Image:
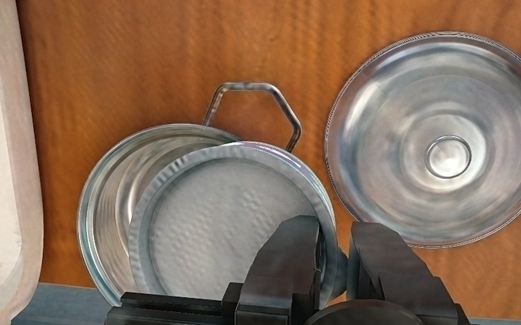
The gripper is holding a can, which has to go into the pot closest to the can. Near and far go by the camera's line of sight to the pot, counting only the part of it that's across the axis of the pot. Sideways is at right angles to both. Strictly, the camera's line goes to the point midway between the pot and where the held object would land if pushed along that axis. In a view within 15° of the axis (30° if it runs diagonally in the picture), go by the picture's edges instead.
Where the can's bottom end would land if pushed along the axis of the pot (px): [254, 215]
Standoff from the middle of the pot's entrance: 13.1 mm
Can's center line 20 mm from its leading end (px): [237, 243]
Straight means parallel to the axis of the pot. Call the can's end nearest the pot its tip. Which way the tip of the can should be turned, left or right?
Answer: It should be turned to the left.
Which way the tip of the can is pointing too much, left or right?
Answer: It points too much to the right.
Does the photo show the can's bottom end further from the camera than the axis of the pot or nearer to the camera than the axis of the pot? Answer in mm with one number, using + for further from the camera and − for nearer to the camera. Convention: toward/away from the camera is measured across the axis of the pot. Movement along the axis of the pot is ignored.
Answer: -25.8
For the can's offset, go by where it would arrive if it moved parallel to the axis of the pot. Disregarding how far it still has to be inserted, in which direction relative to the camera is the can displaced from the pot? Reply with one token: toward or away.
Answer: toward
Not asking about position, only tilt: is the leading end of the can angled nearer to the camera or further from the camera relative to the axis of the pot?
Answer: Further
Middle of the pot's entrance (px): [189, 243]
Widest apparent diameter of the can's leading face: 173 px
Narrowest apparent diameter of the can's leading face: 164 px
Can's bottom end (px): [248, 227]
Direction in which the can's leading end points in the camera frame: [0.16, -0.12, 0.98]
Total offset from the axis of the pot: 31.0 mm
